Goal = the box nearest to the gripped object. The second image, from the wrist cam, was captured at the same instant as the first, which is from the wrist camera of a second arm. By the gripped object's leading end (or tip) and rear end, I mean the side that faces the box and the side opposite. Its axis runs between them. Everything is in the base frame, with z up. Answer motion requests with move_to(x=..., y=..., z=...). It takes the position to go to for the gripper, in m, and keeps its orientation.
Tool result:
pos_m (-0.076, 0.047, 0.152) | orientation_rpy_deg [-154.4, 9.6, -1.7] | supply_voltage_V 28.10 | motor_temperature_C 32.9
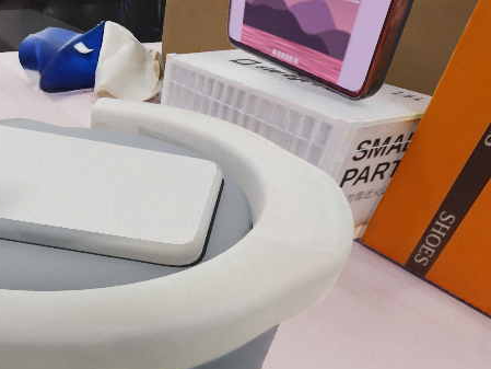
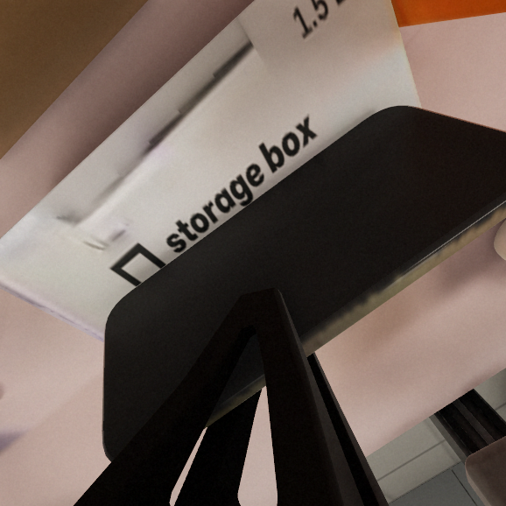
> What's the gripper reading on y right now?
0.047
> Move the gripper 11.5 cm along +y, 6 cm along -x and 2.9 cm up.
move_to(x=-0.136, y=0.162, z=0.181)
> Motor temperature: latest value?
32.9 C
